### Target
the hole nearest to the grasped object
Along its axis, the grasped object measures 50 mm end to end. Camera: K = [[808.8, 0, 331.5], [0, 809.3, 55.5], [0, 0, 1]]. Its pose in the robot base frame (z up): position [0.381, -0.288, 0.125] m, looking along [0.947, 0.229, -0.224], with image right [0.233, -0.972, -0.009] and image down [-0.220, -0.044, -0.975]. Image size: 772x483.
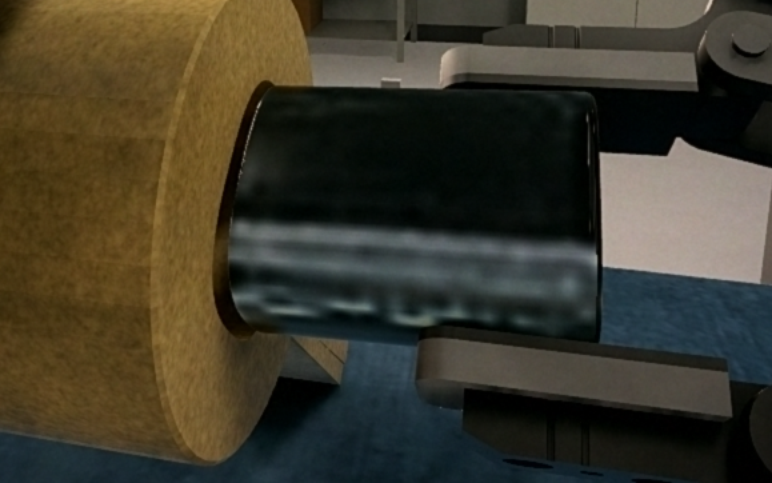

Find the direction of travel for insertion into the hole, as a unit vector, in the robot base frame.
[0.00, 1.00, 0.00]
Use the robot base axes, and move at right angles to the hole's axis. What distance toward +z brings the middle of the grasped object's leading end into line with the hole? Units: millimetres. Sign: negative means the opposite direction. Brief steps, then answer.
Move toward the bottom of the picture ≈ 0.4 mm, along [-0.42, 0.00, -0.91]
Move further from the camera ≈ -0.5 mm, along [0.91, 0.00, -0.42]
z: 0.4 × -0.91 + -0.5 × -0.42 = -0.2 mm
Answer: -0.2
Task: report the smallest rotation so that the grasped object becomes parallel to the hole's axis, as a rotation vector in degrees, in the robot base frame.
[3, 0, 1]
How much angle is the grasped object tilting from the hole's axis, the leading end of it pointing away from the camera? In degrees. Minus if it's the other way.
2
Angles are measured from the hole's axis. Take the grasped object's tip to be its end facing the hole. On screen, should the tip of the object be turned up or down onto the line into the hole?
up
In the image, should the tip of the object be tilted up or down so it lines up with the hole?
up
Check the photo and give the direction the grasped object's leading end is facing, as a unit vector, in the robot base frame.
[0.02, 1.00, -0.04]
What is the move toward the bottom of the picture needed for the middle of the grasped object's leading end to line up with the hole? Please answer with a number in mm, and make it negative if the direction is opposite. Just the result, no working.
0.4
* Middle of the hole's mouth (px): [258, 207]
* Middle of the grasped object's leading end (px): [270, 206]
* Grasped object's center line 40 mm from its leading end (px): [526, 220]
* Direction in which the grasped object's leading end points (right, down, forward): [-0.97, -0.01, 0.26]
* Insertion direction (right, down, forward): [-0.97, -0.04, 0.23]
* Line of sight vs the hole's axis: 72°
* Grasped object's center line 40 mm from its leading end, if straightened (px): [526, 229]
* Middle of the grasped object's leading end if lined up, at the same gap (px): [269, 208]
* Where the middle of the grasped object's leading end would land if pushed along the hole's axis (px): [259, 205]
